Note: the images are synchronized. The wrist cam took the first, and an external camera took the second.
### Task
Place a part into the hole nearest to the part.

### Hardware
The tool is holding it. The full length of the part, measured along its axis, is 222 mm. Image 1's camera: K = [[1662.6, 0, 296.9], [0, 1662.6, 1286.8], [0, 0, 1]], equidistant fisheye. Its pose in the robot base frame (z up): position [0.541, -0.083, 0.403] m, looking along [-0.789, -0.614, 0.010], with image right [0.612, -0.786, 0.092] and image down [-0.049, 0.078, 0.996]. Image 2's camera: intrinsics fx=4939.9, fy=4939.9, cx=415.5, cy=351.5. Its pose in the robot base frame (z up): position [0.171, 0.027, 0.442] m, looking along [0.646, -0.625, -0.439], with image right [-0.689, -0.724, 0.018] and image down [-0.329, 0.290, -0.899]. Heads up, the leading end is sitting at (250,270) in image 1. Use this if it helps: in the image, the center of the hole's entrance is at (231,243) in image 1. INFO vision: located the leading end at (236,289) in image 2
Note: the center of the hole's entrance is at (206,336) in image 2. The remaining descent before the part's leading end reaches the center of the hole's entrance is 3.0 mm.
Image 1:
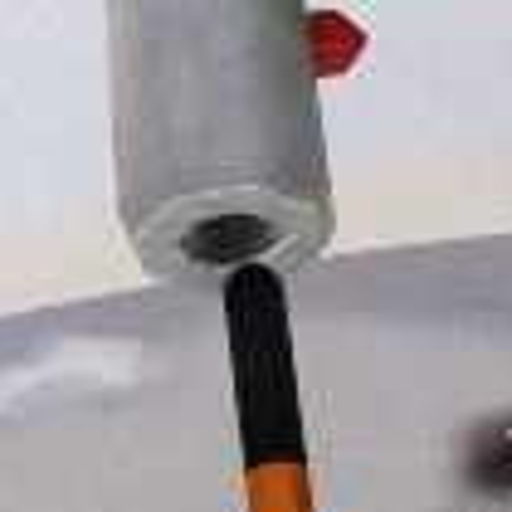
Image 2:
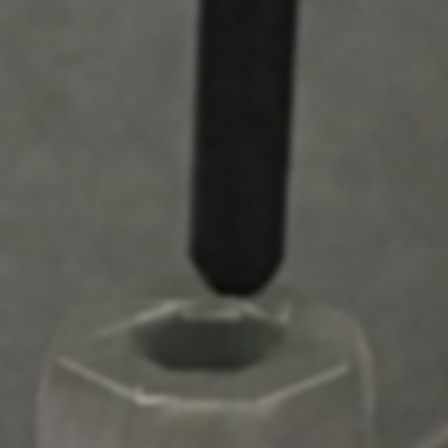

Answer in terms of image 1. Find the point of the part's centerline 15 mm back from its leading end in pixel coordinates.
(264,378)

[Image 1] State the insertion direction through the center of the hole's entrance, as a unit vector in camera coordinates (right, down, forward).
[-0.09, -1.00, -0.01]

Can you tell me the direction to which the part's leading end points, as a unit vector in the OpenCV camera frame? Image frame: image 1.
[-0.11, -0.99, -0.05]

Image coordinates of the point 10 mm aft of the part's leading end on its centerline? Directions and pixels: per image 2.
(242,162)

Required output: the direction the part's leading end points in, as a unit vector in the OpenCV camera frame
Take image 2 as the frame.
[-0.06, 0.90, 0.43]

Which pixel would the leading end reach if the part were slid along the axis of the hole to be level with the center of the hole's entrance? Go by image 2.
(236,327)

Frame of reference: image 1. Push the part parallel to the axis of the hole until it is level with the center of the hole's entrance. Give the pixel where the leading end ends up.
(248,250)

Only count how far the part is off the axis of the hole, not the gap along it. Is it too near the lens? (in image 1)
No
